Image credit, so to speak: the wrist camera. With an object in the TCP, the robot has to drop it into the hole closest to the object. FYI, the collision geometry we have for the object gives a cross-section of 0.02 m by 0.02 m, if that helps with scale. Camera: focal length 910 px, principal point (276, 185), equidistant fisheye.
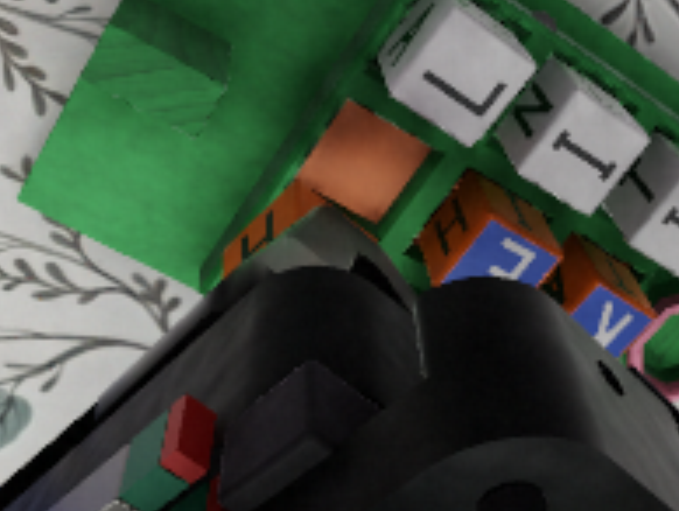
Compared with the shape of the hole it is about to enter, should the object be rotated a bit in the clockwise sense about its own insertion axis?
No

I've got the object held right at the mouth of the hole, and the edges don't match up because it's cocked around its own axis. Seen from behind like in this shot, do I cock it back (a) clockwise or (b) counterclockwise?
b

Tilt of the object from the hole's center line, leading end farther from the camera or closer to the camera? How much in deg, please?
closer, 3 degrees

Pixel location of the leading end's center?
(300, 245)

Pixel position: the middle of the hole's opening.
(364, 171)

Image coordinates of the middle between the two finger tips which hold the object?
(304, 276)

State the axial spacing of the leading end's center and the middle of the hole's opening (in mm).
26 mm

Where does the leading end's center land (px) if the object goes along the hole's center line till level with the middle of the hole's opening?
(295, 178)

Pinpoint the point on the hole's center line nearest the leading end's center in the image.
(379, 237)

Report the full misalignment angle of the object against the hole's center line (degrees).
3 degrees
